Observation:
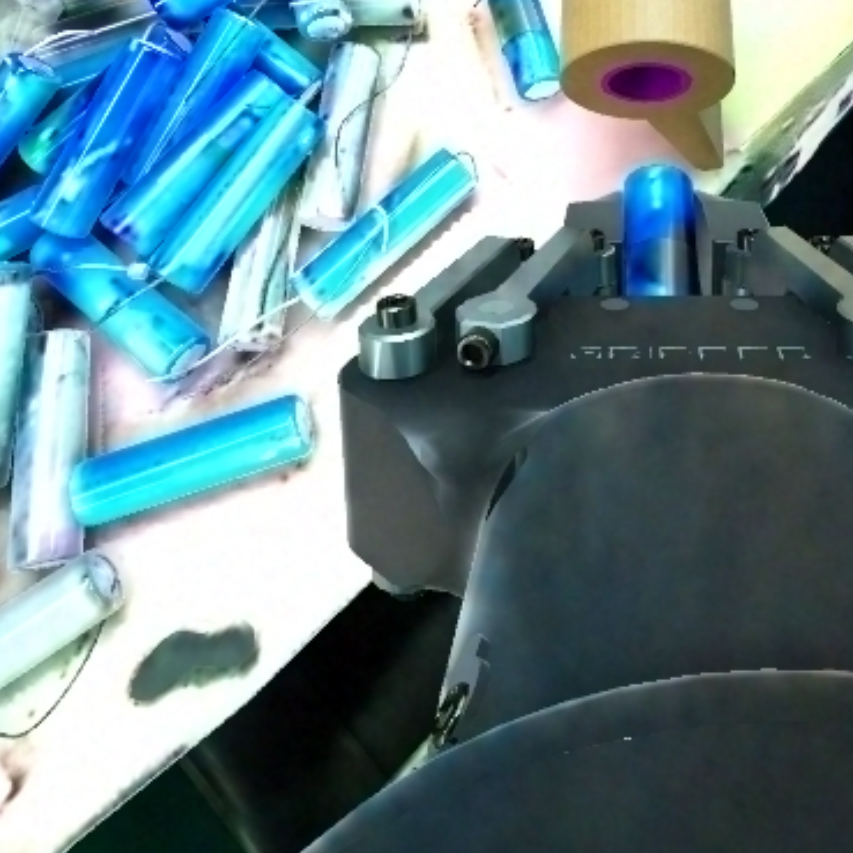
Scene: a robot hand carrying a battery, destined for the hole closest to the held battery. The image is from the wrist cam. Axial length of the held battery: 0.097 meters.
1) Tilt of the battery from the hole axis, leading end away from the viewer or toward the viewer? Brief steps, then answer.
If it were straight, the battery would be seen about 70° from end-on
It's seen about 55° from end-on
Its rear end leans 70 - 55 = 15° toward the viewer, so its leading end points away from the viewer
Answer: Away
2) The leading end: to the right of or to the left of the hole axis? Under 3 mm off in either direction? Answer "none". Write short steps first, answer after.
Leading end at [657, 183], hole at [646, 84]
Gap along the axis ≈ 30.3 mm
Pushed straight in, it lands at [655, 78]
Its miss has a component of 8.9 px to the right
Scale that way ≈ 3.64 px/mm
Offset = 8.9 / 3.64 = 2.4 mm
Answer: none
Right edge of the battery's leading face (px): [692, 182]
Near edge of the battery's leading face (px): [657, 162]
